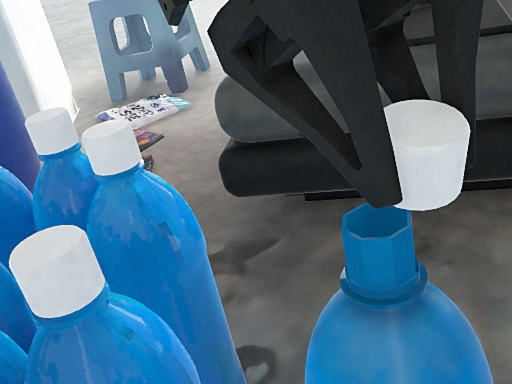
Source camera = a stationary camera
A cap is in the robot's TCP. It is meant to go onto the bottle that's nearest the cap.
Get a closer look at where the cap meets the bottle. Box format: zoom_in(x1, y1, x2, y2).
zoom_in(252, 70, 512, 330)
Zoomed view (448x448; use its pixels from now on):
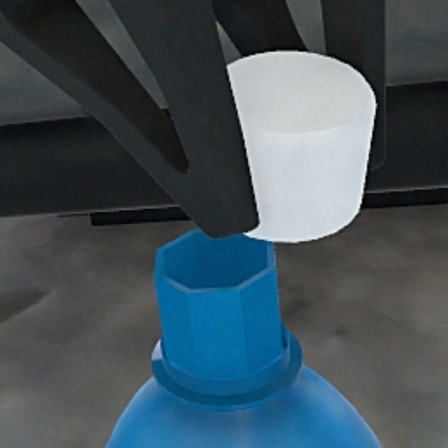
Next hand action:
Tilt the cap's top 7 degrees to the left and 10 degrees further from the camera, pivoting on its lower end. Shift the cap 14.2 mm to the left and 7.9 mm nearer to the camera. Then slide it straight on.
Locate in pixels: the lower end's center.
(280, 191)
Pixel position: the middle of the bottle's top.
(213, 258)
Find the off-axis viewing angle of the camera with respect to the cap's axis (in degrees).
52 degrees
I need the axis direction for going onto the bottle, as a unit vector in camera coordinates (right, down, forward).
[0.20, 0.86, 0.46]
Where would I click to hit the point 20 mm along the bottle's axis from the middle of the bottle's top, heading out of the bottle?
(203, 171)
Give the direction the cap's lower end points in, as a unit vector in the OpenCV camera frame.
[0.11, 0.77, 0.62]
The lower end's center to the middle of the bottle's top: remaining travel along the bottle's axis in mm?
9.5 mm
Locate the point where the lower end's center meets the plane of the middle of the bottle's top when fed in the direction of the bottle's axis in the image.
(283, 232)
